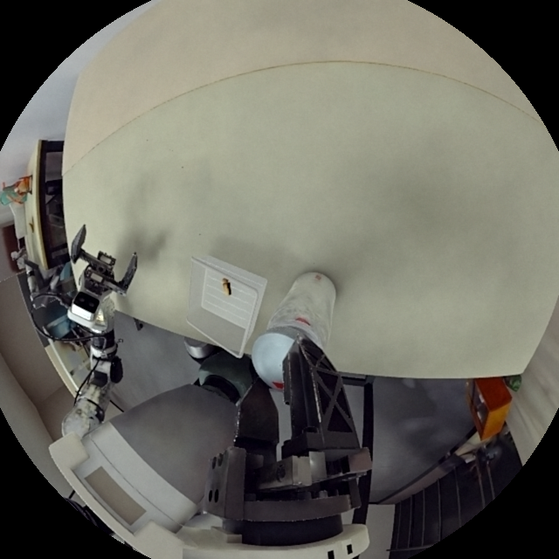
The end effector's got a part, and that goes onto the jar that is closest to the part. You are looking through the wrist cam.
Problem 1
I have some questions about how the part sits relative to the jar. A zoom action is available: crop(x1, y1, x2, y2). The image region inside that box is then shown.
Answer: crop(250, 300, 380, 430)
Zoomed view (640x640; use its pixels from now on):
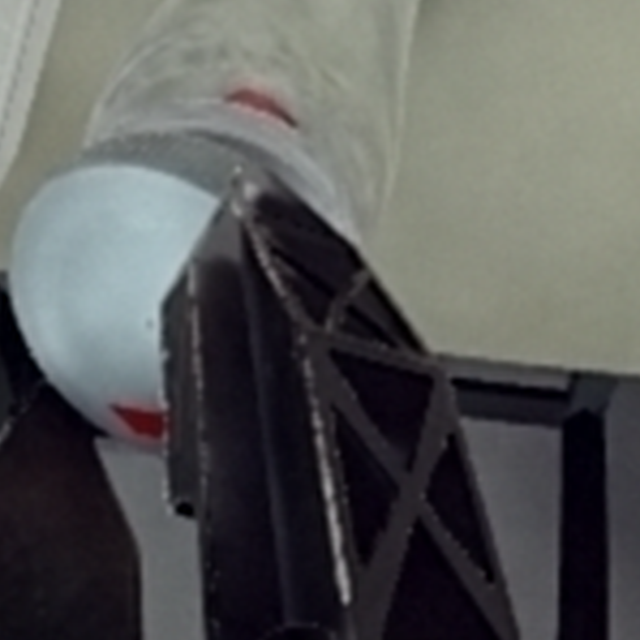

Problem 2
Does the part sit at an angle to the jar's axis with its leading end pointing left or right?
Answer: Right

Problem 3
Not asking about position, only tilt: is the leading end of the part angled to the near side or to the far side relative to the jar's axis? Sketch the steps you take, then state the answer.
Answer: Leading end at [183, 293]
10 mm back along its center line: [148, 325]
If it were straight, that would be at [163, 338]
The difference has a component of 4.2 px to the near side
At about 4.99 px/mm, that's 4.2 / 4.99 = 0.8 mm
Its back end leans asin(0.8 / 10) = 5° that way, so its leading end points to the far side
Final answer: Far side

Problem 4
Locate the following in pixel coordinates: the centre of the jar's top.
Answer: [202, 251]

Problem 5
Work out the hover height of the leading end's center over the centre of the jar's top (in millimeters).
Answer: 7.5

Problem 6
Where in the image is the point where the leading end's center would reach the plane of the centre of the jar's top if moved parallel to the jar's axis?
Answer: [196, 261]
